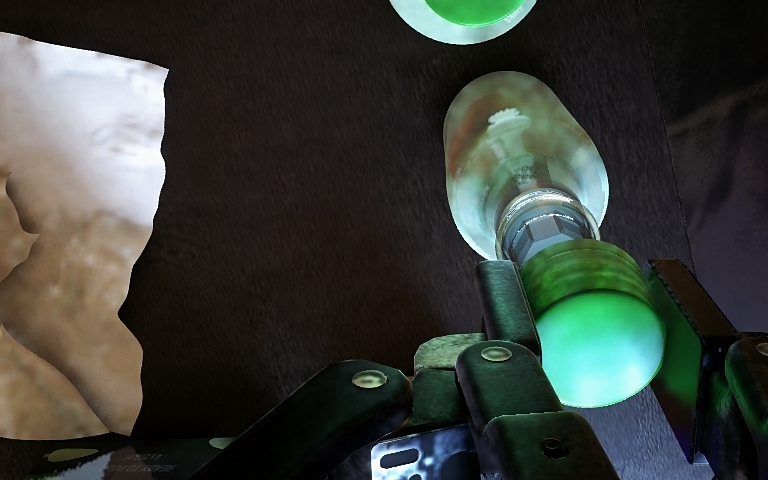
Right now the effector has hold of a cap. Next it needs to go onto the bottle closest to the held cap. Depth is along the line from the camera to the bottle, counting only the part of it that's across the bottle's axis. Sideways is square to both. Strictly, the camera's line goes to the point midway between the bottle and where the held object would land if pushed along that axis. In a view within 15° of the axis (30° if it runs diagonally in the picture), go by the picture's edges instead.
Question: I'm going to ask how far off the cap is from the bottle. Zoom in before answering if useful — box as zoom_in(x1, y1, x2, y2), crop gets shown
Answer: zoom_in(440, 120, 710, 390)
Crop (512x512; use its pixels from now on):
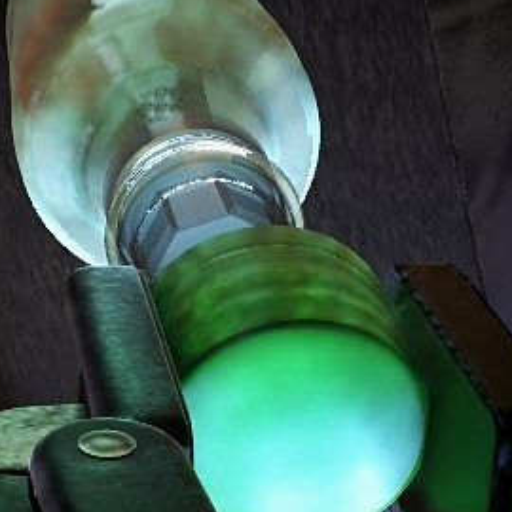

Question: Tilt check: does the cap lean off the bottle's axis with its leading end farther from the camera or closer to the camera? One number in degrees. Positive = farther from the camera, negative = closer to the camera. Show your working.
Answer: If it were straight, the cap would be seen about 24° from end-on
It's seen about 34° from end-on
Its back end leans 34 - 24 = 10° farther from the camera, so its leading end points closer to the camera
Final answer: -10

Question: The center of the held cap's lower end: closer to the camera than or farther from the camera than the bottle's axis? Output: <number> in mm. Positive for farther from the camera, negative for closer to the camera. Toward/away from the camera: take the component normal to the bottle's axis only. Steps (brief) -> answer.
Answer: Leading end at [258, 335], bottle at [223, 285]
Gap along the axis ≈ 32.7 mm
Pushed straight on, it lands at [215, 231]
Its miss has a component of 53.6 px closer to the camera
Scale that way ≈ 7.85 px/mm
Offset = 53.6 / 7.85 = 6.8 mm
Final answer: -6.8
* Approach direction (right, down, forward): [0.05, -0.32, 0.95]
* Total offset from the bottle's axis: 7.0 mm
